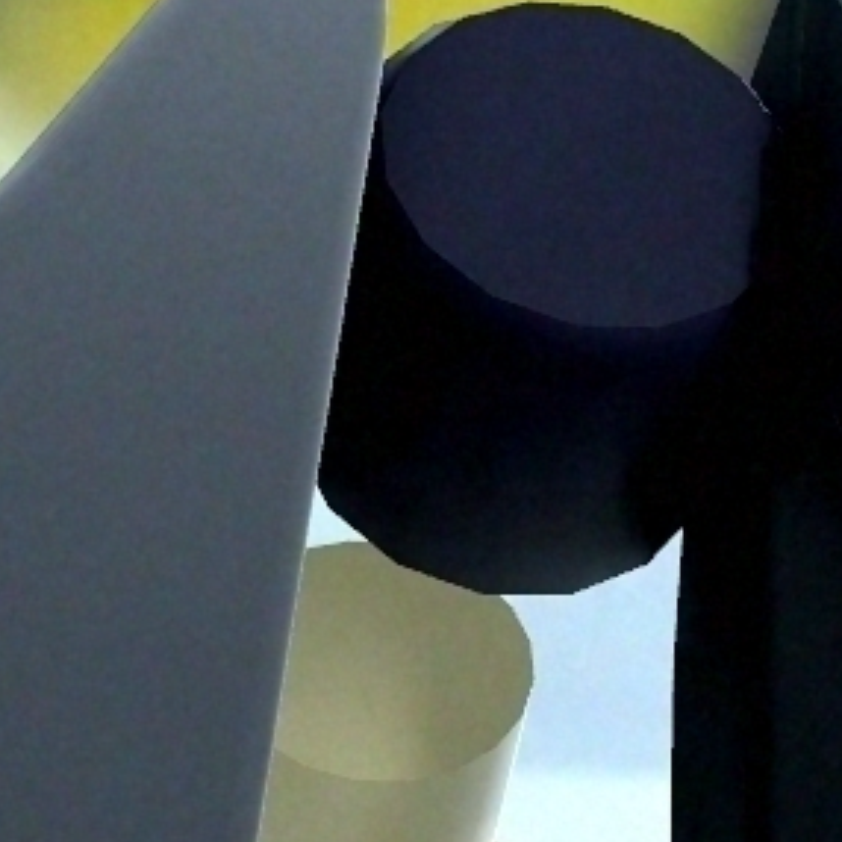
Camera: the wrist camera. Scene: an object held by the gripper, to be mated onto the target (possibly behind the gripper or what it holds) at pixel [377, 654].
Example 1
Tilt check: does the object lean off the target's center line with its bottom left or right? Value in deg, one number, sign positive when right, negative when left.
-4
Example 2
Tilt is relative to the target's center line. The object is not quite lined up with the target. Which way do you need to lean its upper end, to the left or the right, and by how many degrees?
To the left, 4°
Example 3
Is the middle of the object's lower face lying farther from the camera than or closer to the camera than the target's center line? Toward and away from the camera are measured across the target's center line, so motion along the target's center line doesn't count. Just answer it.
farther
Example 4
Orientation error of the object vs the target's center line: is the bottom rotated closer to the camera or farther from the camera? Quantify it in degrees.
13° farther
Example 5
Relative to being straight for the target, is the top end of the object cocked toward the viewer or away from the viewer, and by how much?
Toward the viewer, 13°
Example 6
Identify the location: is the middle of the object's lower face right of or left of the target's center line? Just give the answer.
right
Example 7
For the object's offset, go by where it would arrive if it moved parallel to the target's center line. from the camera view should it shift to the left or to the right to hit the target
to the left
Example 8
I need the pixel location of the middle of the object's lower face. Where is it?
[502, 413]
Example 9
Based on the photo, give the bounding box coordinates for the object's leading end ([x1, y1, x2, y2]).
[285, 243, 714, 602]
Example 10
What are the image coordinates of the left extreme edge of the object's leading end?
[287, 363]
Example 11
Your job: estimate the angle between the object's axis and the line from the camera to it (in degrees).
36
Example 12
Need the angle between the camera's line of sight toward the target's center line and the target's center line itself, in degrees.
43
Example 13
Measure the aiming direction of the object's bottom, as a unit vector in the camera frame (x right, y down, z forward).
[-0.27, 0.67, 0.69]
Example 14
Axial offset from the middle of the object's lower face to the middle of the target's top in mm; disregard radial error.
10.7 mm
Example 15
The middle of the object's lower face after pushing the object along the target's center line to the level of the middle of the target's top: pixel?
[456, 628]
